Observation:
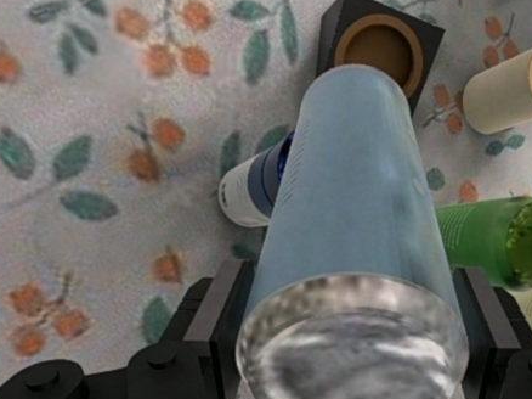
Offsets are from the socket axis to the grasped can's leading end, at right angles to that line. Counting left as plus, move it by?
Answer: -18.8 mm
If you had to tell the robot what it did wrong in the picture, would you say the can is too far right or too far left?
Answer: I'd say it's too far left.
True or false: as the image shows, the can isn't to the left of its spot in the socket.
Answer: False
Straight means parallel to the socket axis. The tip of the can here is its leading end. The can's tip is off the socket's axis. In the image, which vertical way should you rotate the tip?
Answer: Down
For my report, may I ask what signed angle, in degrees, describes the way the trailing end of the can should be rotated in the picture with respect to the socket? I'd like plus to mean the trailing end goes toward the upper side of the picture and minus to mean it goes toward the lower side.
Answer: +8.4°
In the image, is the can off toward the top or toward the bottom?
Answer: Bottom
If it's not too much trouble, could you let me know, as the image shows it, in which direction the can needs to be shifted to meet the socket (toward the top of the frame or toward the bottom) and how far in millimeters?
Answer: Toward the top of the frame, 2.6 mm
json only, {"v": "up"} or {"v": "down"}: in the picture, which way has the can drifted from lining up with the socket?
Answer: {"v": "down"}
